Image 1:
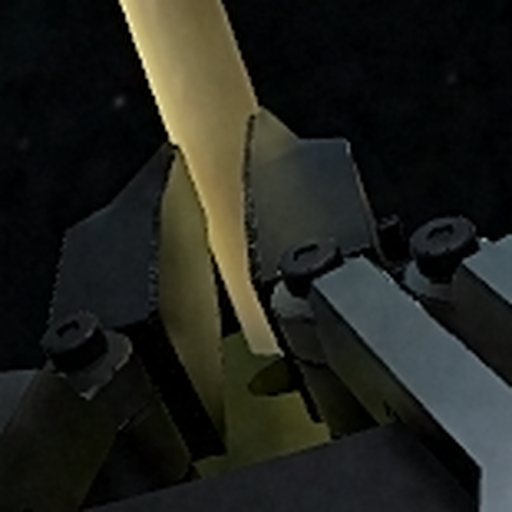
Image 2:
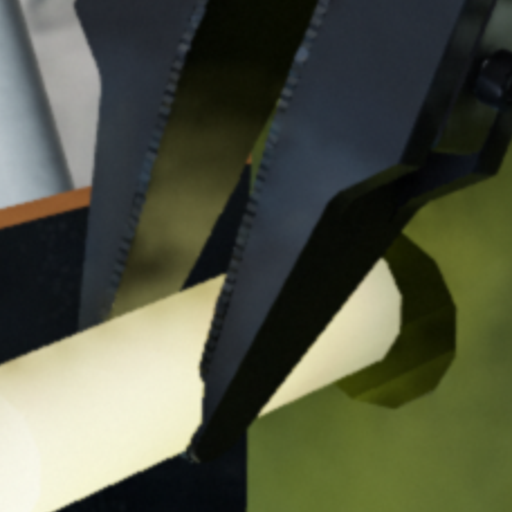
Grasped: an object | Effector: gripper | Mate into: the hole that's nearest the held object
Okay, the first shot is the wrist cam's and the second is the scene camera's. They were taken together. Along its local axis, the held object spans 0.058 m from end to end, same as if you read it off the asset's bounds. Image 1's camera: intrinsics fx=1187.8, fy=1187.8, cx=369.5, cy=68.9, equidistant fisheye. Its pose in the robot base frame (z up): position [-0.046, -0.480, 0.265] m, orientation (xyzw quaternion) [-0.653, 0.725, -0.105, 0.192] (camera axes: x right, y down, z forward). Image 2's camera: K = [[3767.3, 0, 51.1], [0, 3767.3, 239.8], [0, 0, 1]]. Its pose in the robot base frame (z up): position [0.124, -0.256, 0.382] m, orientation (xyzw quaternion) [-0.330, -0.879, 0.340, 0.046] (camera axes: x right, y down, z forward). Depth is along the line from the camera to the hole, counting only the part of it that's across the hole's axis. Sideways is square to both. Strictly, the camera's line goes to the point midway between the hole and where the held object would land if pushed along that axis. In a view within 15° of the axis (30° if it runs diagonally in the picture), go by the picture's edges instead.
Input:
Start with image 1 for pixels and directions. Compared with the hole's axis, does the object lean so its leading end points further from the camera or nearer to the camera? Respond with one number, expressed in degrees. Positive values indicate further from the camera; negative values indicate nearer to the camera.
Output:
1
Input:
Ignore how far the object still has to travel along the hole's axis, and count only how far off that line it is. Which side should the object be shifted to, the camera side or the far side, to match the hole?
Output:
The far side, 3.3 mm.
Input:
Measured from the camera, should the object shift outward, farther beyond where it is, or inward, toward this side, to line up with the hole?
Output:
Outward
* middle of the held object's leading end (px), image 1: (293, 334)
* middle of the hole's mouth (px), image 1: (305, 367)
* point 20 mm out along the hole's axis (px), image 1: (261, 250)
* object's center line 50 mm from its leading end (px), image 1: (177, 21)
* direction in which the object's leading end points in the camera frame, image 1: [0.32, 0.94, 0.12]
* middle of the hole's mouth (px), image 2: (375, 315)
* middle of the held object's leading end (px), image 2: (341, 301)
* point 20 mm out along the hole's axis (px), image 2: (263, 367)
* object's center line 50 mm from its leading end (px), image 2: (34, 434)
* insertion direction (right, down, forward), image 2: [0.60, -0.23, 0.76]
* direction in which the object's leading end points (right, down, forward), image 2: [0.60, -0.22, 0.77]
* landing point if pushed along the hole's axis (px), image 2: (378, 284)
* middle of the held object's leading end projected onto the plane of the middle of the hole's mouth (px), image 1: (308, 373)
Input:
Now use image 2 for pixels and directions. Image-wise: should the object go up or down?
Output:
Down
